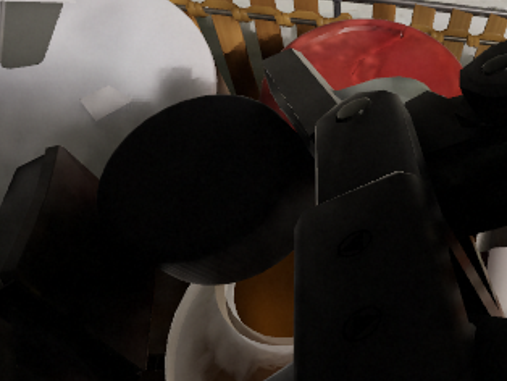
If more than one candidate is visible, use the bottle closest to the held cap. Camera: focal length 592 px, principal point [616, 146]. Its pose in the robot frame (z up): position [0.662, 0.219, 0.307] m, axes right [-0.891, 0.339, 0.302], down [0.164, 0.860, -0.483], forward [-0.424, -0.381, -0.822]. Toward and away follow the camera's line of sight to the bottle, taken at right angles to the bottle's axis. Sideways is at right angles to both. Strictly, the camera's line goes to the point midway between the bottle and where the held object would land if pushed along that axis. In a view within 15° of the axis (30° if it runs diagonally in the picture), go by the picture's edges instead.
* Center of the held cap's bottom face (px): [238, 201]
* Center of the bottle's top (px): [296, 271]
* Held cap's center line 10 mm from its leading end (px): [208, 177]
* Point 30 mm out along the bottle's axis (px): [266, 206]
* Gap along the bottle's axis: 7.6 mm
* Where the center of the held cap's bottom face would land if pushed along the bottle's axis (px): [247, 218]
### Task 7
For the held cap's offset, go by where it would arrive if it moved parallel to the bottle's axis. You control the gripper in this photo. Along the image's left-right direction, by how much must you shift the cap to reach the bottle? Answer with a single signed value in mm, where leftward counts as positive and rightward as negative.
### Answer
-3.0 mm
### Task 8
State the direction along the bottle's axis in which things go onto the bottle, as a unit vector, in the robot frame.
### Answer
[0.00, 0.00, -1.00]
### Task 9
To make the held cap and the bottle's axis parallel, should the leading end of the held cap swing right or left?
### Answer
Left
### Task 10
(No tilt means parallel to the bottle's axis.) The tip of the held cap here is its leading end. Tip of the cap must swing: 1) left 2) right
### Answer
1
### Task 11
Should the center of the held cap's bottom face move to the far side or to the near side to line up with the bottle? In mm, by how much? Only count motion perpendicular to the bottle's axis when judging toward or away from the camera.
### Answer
Near side, 13.7 mm
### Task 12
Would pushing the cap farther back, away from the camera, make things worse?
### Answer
Yes
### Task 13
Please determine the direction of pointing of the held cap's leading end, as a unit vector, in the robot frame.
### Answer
[-0.24, 0.06, -0.97]
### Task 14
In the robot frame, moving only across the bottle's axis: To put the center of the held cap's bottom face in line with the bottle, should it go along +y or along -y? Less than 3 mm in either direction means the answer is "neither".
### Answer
+y
